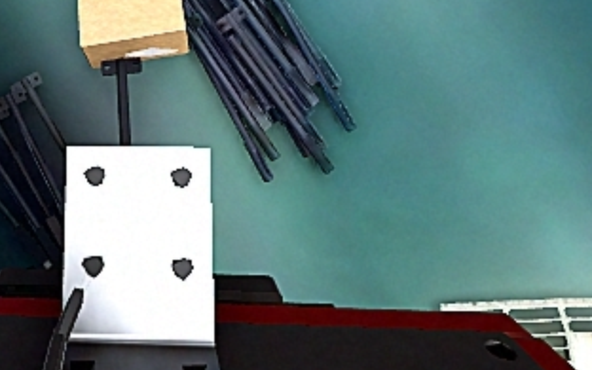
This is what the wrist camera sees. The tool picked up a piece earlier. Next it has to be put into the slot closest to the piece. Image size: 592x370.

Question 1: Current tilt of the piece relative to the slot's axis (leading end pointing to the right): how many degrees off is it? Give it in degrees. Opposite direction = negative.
2

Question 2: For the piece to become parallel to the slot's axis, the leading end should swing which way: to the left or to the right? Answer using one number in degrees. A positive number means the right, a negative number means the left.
-2

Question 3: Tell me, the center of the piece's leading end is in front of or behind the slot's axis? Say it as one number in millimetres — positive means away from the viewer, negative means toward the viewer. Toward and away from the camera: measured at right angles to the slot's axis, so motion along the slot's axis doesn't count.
1.1
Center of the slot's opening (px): (151, 52)
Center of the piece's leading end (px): (120, 59)
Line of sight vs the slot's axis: 60°
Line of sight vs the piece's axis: 59°
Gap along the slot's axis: 1.2 mm
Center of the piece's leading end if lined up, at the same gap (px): (151, 54)
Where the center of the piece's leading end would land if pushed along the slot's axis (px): (120, 56)
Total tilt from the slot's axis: 2°
